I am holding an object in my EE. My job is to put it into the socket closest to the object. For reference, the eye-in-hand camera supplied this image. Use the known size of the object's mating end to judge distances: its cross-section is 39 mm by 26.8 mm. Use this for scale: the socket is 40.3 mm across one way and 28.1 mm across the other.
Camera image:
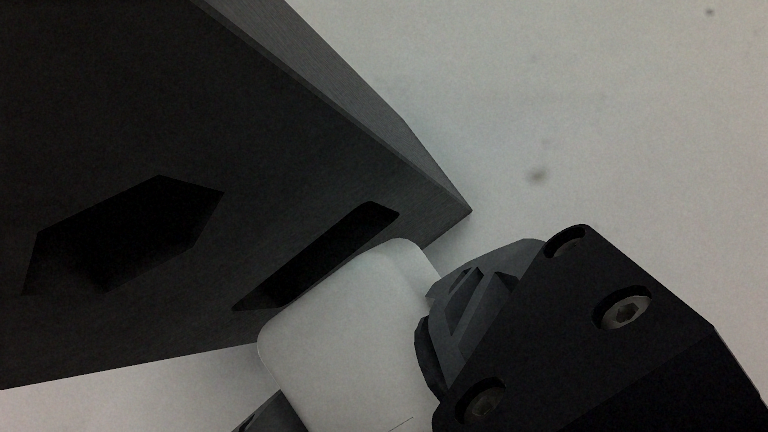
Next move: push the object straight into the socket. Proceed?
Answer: No. Swing the object's tail end 10° nearer to the camera, pivoting on its leading end. Twist it 6° clockwise, as seen from its tail end. Shift the object 1 mm to the right. Then guide it straight in.

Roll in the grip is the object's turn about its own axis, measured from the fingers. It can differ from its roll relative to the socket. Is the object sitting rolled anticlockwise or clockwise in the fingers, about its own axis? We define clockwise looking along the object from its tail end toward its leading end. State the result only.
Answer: anticlockwise

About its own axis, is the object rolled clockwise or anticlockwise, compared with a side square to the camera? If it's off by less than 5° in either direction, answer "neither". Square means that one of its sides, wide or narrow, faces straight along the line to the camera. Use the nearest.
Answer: anticlockwise
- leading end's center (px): (329, 279)
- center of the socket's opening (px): (320, 259)
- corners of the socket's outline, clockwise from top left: (224, 312), (366, 198), (403, 214), (283, 307)
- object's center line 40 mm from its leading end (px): (429, 425)
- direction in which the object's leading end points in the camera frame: [-0.57, -0.81, 0.09]
